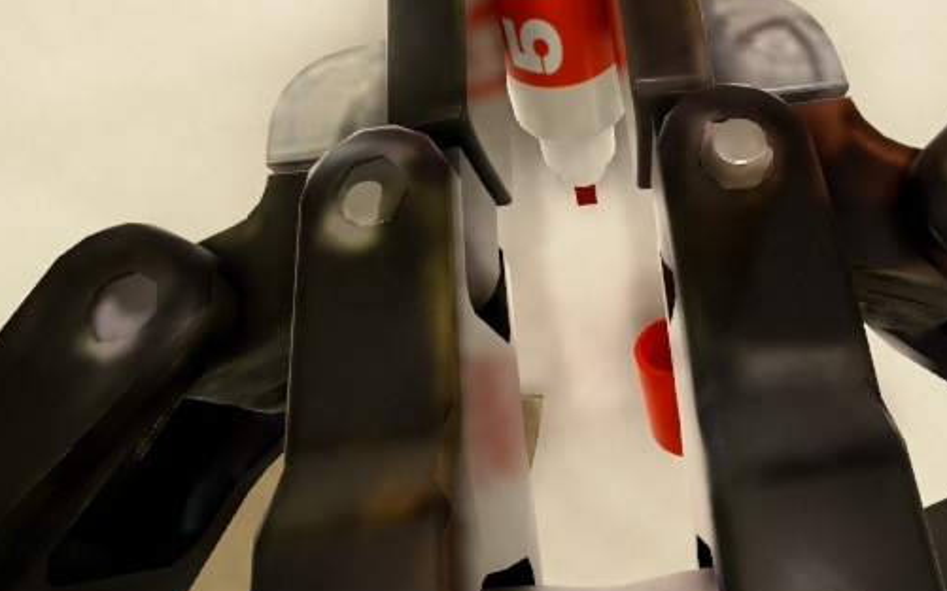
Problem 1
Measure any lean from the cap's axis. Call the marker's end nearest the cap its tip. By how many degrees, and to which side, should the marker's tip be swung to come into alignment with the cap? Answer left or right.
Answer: 5.7 degrees, right
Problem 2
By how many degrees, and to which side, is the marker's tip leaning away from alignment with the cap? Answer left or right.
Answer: 5.7 degrees, left
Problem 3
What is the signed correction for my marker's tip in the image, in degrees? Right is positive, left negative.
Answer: 5.7°
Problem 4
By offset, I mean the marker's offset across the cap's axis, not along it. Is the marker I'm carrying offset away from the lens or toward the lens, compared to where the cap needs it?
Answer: It's offset away from the lens.
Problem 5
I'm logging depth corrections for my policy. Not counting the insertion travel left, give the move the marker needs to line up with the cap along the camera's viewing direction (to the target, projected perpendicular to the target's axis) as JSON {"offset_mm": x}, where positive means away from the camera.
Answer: {"offset_mm": -4.1}
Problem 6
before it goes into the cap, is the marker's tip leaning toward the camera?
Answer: no
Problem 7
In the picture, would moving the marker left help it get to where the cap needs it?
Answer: No
